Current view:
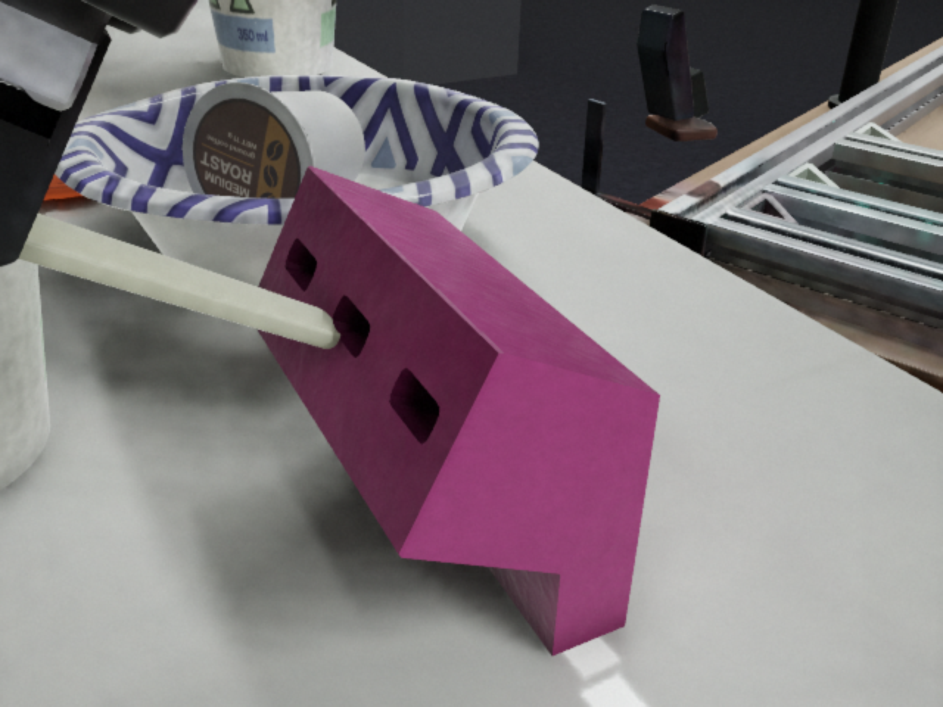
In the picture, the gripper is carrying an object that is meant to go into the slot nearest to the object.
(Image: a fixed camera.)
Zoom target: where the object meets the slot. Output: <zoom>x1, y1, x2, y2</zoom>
<zoom>100, 130, 380, 410</zoom>
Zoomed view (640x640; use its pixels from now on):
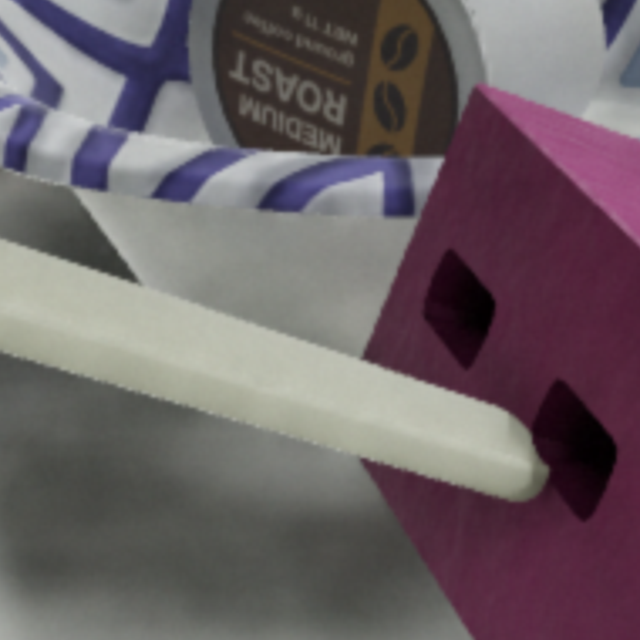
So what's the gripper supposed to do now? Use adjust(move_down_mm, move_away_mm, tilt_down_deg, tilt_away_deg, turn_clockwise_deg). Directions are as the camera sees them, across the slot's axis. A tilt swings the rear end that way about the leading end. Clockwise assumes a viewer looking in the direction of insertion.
adjust(-1.8, -5.1, 3, -2, -5)
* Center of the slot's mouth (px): (571, 448)
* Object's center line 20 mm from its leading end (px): (303, 389)
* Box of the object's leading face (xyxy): [511, 421, 555, 505]
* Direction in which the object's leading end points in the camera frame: [0.79, 0.26, 0.55]
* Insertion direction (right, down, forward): [0.79, 0.21, 0.58]
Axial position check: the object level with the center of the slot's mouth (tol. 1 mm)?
Yes
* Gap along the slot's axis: 0.3 mm
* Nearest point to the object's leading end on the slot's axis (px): (567, 447)
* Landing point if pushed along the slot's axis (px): (536, 463)
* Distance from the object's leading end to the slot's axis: 5.4 mm
